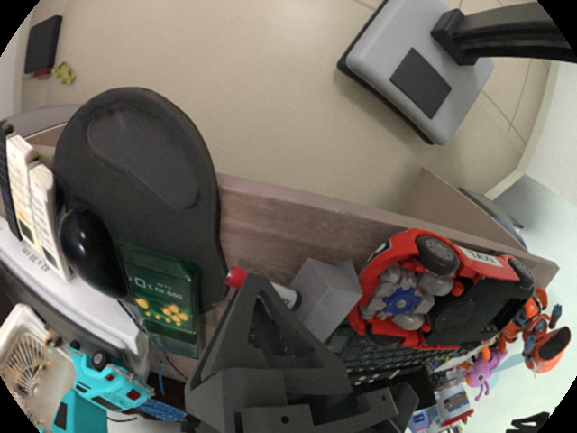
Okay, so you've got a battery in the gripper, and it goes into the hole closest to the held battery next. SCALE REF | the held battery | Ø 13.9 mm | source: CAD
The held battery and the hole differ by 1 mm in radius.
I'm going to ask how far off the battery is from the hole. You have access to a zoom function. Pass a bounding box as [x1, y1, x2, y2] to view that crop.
[220, 240, 320, 340]
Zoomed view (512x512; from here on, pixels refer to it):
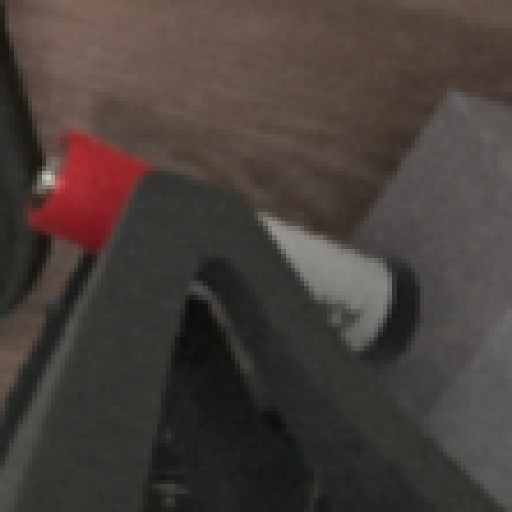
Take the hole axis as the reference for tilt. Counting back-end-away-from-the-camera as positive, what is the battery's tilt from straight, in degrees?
7 degrees
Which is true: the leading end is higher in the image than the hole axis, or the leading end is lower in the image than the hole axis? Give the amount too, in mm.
0 mm
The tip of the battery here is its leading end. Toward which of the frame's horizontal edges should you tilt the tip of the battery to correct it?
Toward the top edge
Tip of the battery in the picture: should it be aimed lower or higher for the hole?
higher
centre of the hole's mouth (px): (384, 312)
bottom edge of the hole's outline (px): (373, 366)
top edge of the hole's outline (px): (396, 258)
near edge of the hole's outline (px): (418, 319)
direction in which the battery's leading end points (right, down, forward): [0.83, 0.47, 0.30]
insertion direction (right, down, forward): [0.81, 0.36, 0.46]
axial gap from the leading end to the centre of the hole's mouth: 4 mm
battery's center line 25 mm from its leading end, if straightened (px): (211, 274)
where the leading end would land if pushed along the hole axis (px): (386, 313)
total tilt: 11 deg
